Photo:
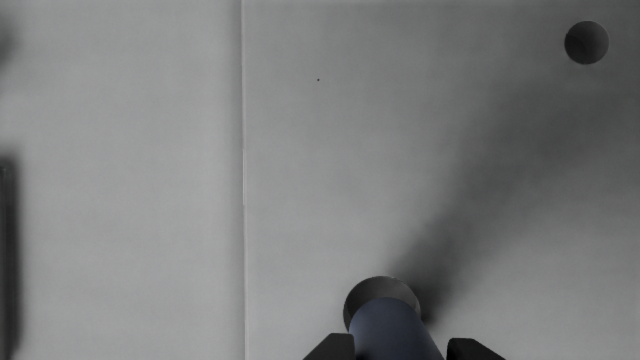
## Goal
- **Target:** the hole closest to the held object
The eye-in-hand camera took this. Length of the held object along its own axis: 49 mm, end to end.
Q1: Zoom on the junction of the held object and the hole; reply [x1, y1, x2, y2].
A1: [300, 210, 450, 360]
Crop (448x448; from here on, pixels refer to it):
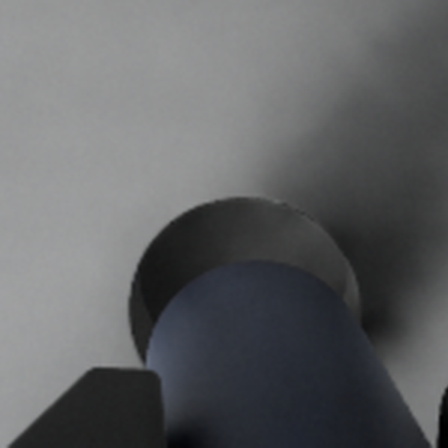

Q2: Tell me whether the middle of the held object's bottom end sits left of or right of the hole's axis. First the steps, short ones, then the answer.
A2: Leading end at (257, 370), hole at (244, 311)
Gap along the axis ≈ 4.5 mm
Pushed straight in, it lands at (256, 353)
Its miss has a component of 11.8 px right
Scale that way ≈ 13.62 px/mm
Offset = 11.8 / 13.62 = 0.9 mm
=> right

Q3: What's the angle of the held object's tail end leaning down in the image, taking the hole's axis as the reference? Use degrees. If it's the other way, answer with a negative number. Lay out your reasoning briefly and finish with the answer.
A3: Leading end at (257, 370)
10 mm back along its center line: (269, 406)
If it were straight, that would be at (259, 409)
The difference has a component of 3.2 px up in the image
At about 15.05 px/mm, that's 3.2 / 15.05 = 0.2 mm
Its tail end leans asin(0.2 / 10) = 1° that way, so its leading end points down in the image
=> -1

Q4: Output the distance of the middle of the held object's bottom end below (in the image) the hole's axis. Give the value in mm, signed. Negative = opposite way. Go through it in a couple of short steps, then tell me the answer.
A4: Leading end at (257, 370), hole at (244, 311)
Gap along the axis ≈ 4.5 mm
Pushed straight in, it lands at (256, 353)
Its miss has a component of 42.1 px down in the image
Scale that way ≈ 13.48 px/mm
Offset = 42.1 / 13.48 = 3.1 mm
=> 3.1

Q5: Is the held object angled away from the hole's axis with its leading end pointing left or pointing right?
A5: left

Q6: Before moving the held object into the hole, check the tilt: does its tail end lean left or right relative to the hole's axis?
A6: right
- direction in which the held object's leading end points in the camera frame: [0.02, 0.00, 1.00]
